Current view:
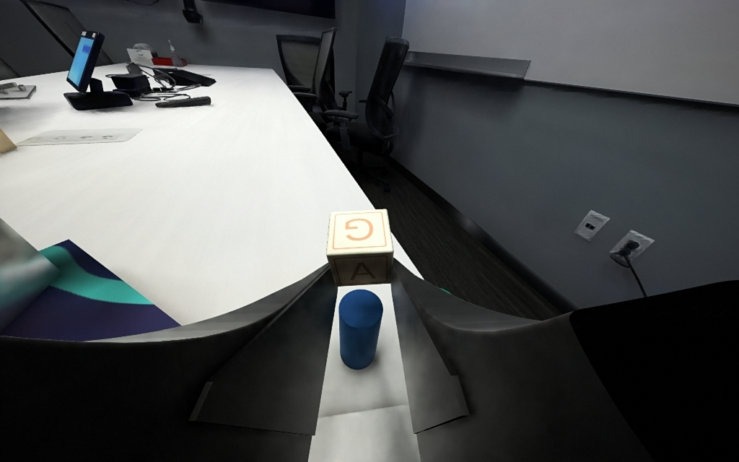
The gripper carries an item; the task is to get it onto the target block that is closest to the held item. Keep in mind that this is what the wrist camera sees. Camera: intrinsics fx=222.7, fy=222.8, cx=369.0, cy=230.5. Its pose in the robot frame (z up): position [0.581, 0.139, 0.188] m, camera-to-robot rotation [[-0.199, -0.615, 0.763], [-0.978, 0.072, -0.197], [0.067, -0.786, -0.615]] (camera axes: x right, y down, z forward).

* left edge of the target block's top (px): (338, 305)
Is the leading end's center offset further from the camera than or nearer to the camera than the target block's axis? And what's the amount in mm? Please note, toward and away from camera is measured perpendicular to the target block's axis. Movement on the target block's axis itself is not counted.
further, 6 mm
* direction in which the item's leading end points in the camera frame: [0.02, 0.67, 0.74]
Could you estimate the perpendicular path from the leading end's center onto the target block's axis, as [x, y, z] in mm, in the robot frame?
[-6.0, 0.8, 0.0]
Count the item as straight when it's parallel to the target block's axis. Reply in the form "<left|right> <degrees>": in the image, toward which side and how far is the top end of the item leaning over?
left 5
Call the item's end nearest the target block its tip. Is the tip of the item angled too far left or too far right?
Too far right
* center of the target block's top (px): (361, 306)
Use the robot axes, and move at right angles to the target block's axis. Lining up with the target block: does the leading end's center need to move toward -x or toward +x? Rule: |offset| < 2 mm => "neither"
-x
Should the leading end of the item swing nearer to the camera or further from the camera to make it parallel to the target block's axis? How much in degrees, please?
nearer, 10°
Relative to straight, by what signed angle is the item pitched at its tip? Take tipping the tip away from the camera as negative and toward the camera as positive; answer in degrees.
-10°
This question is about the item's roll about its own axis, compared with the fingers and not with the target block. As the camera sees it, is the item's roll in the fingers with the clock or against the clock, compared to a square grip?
against the clock
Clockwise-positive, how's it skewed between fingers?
-2°
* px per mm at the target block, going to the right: 1.6
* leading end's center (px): (363, 264)
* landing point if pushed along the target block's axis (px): (360, 298)
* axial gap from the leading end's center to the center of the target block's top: 33 mm
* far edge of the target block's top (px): (362, 288)
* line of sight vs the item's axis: 34°
